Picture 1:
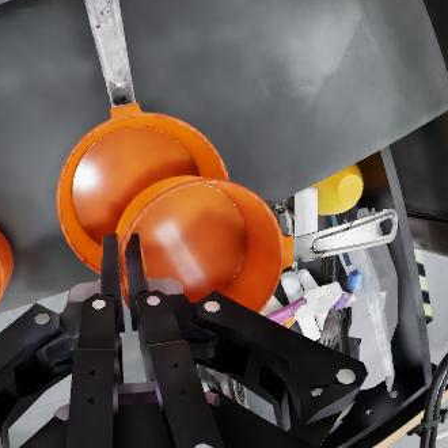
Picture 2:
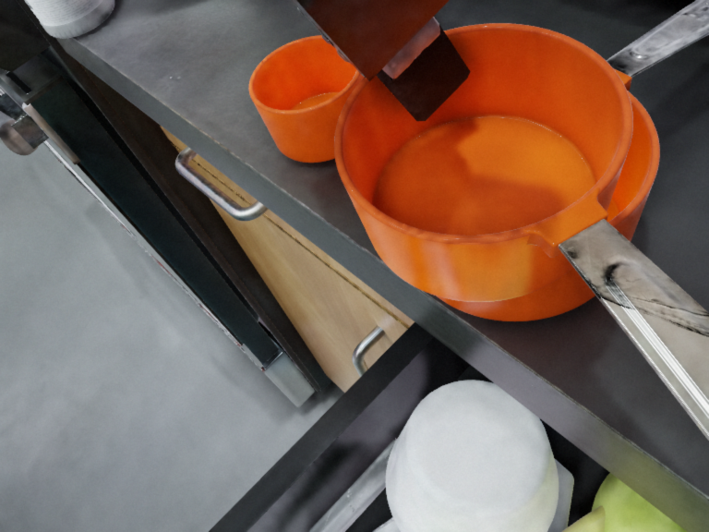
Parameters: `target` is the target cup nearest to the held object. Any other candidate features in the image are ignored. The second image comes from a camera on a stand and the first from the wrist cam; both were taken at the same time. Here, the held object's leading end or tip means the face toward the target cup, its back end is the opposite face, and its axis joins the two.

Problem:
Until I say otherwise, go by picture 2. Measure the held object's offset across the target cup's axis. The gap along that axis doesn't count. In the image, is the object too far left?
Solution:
Yes
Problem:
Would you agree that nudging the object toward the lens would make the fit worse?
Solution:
Yes
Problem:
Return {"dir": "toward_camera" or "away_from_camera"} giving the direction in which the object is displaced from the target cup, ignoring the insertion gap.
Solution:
{"dir": "toward_camera"}
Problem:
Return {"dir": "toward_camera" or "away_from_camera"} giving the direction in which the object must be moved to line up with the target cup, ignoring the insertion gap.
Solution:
{"dir": "away_from_camera"}
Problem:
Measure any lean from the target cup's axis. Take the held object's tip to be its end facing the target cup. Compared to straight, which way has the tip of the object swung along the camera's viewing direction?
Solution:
Away from the camera
